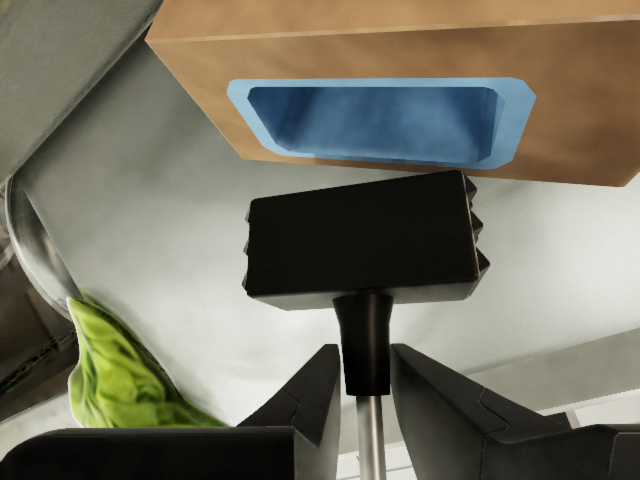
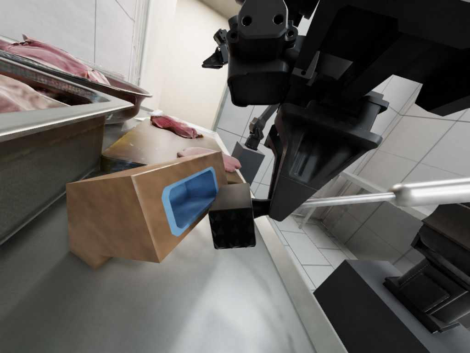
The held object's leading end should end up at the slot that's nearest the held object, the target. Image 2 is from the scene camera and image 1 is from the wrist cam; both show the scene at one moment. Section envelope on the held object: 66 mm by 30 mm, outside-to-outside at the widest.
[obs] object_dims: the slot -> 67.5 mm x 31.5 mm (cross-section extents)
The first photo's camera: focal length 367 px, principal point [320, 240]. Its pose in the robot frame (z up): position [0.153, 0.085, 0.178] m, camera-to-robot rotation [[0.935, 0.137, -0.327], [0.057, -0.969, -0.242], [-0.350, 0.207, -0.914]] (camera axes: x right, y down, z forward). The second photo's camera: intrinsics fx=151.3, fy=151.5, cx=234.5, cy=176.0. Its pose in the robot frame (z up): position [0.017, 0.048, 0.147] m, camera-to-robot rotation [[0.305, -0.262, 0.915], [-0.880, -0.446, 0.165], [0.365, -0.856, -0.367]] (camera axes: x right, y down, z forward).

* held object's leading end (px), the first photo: [357, 203]
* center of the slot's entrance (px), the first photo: [367, 126]
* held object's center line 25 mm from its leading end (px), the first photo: [361, 282]
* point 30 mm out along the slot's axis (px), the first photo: [344, 223]
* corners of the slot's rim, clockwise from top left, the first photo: [239, 86], [509, 86], [487, 164], [280, 151]
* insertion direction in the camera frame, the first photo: [0.24, -0.93, 0.29]
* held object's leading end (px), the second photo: [217, 211]
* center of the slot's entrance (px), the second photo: [198, 194]
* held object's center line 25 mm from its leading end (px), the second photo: [246, 208]
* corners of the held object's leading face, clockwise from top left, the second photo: [220, 184], [224, 210], [213, 251], [206, 212]
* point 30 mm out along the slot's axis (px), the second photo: [229, 192]
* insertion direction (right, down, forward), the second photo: [-0.94, 0.09, 0.34]
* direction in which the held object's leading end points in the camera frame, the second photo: [-0.99, 0.11, 0.08]
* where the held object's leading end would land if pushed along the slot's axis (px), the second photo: [201, 211]
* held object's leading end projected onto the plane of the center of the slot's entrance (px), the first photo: [367, 157]

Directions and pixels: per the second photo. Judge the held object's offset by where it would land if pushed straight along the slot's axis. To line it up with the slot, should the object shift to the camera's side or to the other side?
the camera's side

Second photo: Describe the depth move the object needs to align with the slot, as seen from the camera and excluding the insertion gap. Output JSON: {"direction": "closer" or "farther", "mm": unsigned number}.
{"direction": "closer", "mm": 4.3}

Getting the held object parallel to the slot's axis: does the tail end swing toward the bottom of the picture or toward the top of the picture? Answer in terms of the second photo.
down

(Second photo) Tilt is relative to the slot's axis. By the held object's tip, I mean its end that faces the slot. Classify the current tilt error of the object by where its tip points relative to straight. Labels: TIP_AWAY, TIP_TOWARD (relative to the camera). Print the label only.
TIP_TOWARD
